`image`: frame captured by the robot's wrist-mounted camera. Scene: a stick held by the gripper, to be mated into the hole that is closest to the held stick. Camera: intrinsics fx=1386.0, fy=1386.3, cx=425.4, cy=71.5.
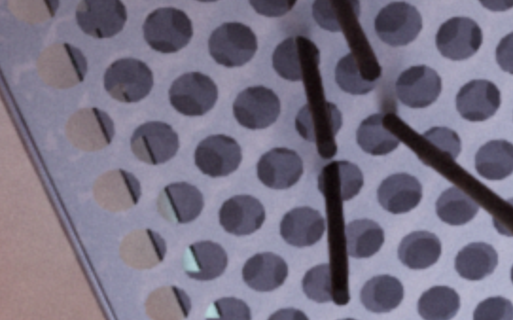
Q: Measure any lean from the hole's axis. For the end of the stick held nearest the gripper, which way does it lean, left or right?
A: right
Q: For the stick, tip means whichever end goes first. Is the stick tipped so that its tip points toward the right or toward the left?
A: Its tip points toward the left.
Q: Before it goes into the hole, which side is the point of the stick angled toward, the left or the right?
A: It's angled toward the left.
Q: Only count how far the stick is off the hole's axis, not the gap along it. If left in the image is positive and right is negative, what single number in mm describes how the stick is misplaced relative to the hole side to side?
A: -2.5 mm
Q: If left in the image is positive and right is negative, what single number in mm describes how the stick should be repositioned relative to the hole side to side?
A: +2.5 mm
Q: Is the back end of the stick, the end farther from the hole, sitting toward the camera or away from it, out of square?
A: Toward the camera
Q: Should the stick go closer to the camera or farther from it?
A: Farther
